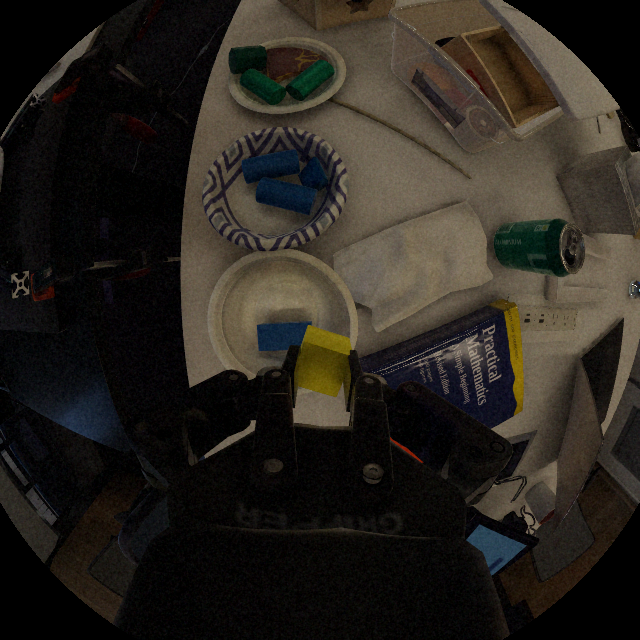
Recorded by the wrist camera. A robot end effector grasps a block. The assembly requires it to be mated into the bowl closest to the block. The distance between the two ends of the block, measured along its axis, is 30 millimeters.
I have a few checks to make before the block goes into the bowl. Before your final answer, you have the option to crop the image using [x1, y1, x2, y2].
[150, 120, 500, 470]
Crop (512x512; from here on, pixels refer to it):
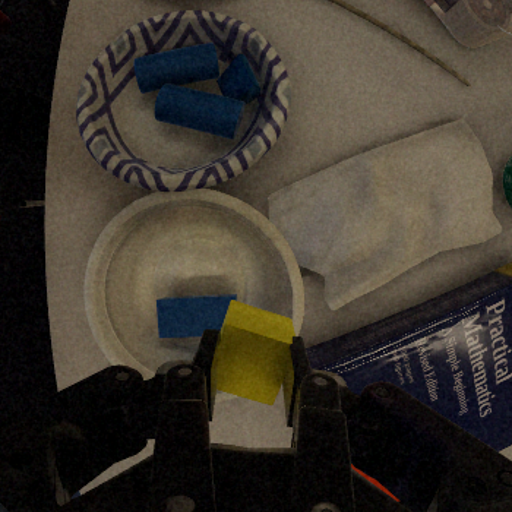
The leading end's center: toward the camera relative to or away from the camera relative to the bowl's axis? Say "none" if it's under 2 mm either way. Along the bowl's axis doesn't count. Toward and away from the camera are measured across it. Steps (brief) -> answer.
Leading end at (251, 336), bowl at (189, 305)
Gap along the axis ≈ 72.8 mm
Pushed straight in, it lands at (251, 296)
Its miss has a component of 27.1 px toward the camera
Scale that way ≈ 1.44 px/mm
Offset = 27.1 / 1.44 = 18.8 mm
Answer: toward
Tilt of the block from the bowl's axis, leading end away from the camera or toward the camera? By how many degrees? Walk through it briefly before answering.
If it were straight, the block would be seen about 22° from end-on
It's seen about 24° from end-on
Its back end leans 24 - 22 = 2° away from the camera, so its leading end points toward the camera
Answer: toward, 2°
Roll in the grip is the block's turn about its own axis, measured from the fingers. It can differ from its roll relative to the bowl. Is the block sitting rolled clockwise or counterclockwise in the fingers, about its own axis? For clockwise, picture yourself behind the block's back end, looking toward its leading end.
clockwise
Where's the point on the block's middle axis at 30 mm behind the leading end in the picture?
(250, 367)
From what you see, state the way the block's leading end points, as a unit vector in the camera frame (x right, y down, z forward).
[0.02, -0.29, 0.96]
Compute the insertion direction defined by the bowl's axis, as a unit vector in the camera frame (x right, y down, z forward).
[0.01, -0.25, 0.97]
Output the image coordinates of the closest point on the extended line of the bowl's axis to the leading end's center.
(165, 348)
